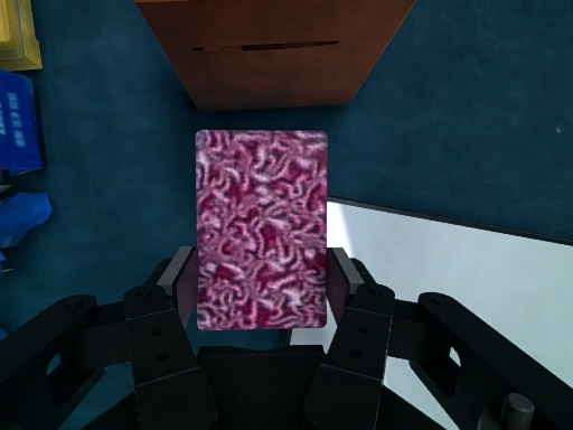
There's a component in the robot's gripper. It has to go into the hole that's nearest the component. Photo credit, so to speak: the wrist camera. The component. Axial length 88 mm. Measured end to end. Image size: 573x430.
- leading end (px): [262, 130]
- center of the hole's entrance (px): [265, 47]
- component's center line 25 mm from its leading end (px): [262, 187]
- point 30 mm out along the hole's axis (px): [271, 119]
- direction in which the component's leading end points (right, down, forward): [0.00, -1.00, -0.03]
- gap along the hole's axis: 31.2 mm
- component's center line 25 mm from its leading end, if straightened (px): [266, 187]
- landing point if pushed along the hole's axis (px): [256, 59]

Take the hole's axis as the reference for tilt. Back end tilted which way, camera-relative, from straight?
Away from the camera.

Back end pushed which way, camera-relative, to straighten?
Toward the camera.

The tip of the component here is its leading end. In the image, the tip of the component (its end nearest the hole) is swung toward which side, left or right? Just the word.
right

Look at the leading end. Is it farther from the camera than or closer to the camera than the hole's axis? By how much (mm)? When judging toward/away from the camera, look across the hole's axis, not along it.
10.4 mm farther

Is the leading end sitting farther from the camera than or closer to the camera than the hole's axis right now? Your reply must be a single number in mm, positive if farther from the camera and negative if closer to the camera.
10.4

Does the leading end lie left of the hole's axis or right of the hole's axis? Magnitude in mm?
4.2 mm left

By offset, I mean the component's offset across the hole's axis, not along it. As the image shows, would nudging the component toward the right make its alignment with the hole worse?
No
